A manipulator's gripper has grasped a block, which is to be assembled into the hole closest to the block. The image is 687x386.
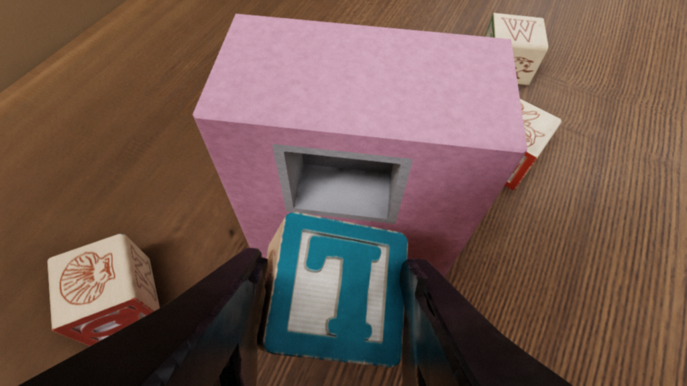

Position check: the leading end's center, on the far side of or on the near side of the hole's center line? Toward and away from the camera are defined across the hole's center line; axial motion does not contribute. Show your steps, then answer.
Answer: Leading end at (333,235), hole at (341,188)
Gap along the axis ≈ 17.5 mm
Pushed straight in, it lands at (341,181)
Its miss has a component of 7.1 px to the near side
Scale that way ≈ 1.84 px/mm
Offset = 7.1 / 1.84 = 3.9 mm
Final answer: Near side
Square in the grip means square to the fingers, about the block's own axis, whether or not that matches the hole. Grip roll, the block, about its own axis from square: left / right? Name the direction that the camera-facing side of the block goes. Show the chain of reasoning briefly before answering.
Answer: Across its leading end, its midline runs from (277,225) to (385,245)
Square in the fingers, that would run from (277,229) to (388,242)
So it's rolled about 15° right
Final answer: Right
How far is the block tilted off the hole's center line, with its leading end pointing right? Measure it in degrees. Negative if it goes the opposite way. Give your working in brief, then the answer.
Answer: Leading end at (333,235)
30 mm back along its center line: (318,356)
If it were straight, that would be at (315,354)
The difference has a component of 3.1 px right
At about 4.28 px/mm, that's 3.1 / 4.28 = 0.7 mm
Its tail end leans asin(0.7 / 30) = 1° that way, so its leading end points left
Final answer: -1
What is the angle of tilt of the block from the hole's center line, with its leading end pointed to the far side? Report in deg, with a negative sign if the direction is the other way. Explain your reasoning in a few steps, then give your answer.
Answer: If it were straight, the block would be seen about 64° from end-on
It's seen about 75° from end-on
Its tail end leans 75 - 64 = 11° to the far side, so its leading end points to the near side
Final answer: -11
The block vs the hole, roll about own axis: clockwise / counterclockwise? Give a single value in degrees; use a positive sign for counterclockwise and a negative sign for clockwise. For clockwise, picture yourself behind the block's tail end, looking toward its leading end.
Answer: -17
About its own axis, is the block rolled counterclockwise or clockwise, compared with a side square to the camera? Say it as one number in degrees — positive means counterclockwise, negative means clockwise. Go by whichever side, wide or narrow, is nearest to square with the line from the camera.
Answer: -13
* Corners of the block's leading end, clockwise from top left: (286,209), (408,233), (366,255), (270,238)
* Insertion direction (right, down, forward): [0.12, -0.84, 0.53]
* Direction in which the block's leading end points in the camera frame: [0.11, -0.93, 0.36]
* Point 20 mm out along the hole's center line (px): (331,250)
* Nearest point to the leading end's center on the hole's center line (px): (333,242)
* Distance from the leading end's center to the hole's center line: 3.9 mm
